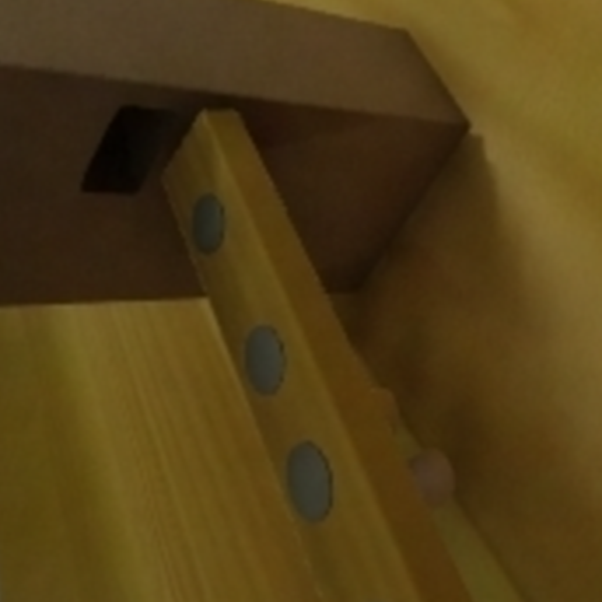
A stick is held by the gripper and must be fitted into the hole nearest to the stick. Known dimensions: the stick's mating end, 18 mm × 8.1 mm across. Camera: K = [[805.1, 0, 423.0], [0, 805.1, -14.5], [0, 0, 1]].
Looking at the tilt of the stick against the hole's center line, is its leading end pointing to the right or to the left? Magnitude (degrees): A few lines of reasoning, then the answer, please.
Leading end at [198, 143]
50 mm back along its center line: [309, 402]
If it were straight, that would be at [281, 395]
The difference has a component of 27.7 px to the right
At about 7.38 px/mm, that's 27.7 / 7.38 = 3.8 mm
Its tail end leans asin(3.8 / 50) = 4° that way, so its leading end points to the left
Final answer: Left, 4°

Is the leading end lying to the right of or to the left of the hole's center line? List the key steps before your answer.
Leading end at [198, 143], hole at [128, 151]
Gap along the axis ≈ 3.0 mm
Pushed straight in, it lands at [195, 132]
Its miss has a component of 69.7 px to the right
Scale that way ≈ 5.83 px/mm
Offset = 69.7 / 5.83 = 12.0 mm
Final answer: Right

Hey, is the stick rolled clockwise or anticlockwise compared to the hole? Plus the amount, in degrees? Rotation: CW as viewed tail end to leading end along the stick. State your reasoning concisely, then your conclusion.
Across its leading end, its midline runs from [179, 143] to [217, 143]
Matched to the hole, that would run from [179, 143] to [217, 142]
So it's rolled about 1° clockwise
Final answer: Clockwise, 1°

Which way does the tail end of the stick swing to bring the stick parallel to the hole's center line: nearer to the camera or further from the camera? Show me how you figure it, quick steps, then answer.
If it were straight, the stick would be seen about 47° from end-on
It's seen about 55° from end-on
Its tail end leans 55 - 47 = 8° further from the camera, so its leading end points nearer to the camera
Final answer: Nearer

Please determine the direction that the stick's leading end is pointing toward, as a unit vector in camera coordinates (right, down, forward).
[-0.49, -0.64, 0.59]

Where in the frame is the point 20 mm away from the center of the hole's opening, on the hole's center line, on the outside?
[148, 239]
